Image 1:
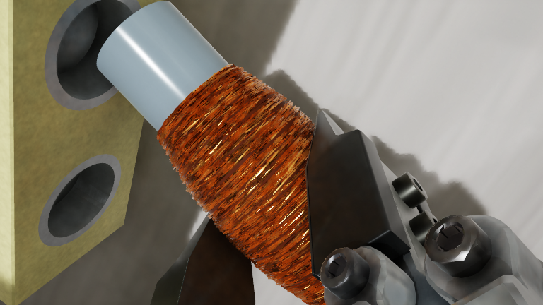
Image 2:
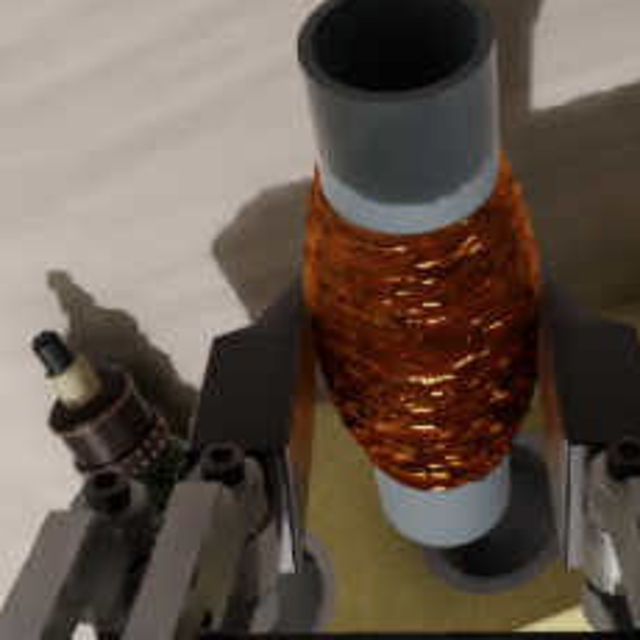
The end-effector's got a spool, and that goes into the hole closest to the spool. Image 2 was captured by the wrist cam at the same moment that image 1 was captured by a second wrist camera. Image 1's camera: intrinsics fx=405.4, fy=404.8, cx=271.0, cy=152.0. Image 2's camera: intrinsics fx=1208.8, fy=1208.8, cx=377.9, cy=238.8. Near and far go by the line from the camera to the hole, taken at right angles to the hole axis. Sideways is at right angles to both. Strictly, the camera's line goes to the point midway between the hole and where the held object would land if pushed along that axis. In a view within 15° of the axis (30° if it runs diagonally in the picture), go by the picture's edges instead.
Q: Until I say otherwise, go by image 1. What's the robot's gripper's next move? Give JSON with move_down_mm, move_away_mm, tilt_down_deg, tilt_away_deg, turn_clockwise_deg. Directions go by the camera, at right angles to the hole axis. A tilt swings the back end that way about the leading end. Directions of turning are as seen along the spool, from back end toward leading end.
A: {"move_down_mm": 7.3, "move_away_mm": -0.7, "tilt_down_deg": -19, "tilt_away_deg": -12, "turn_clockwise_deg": 0}
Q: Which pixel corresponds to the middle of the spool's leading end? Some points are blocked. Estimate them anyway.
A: [137, 38]
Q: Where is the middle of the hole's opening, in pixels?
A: [100, 51]
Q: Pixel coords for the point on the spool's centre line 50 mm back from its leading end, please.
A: [272, 181]
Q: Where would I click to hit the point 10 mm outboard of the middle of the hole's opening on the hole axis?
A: [131, 68]
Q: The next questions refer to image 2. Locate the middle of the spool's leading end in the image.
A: [444, 487]
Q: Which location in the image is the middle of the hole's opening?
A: [493, 508]
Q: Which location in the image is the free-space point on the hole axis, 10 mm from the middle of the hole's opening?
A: [472, 487]
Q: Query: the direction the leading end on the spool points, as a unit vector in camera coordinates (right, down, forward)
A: [0.09, 0.67, 0.74]
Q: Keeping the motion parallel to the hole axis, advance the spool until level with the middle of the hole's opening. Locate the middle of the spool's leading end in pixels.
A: [460, 501]
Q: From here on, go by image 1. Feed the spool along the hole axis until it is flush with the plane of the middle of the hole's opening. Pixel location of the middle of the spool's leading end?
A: [114, 26]
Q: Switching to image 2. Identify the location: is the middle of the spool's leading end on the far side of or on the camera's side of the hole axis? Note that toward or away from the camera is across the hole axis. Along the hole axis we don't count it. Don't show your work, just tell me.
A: far side
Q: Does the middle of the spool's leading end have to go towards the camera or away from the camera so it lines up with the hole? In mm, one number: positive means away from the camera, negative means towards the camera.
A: -6.5
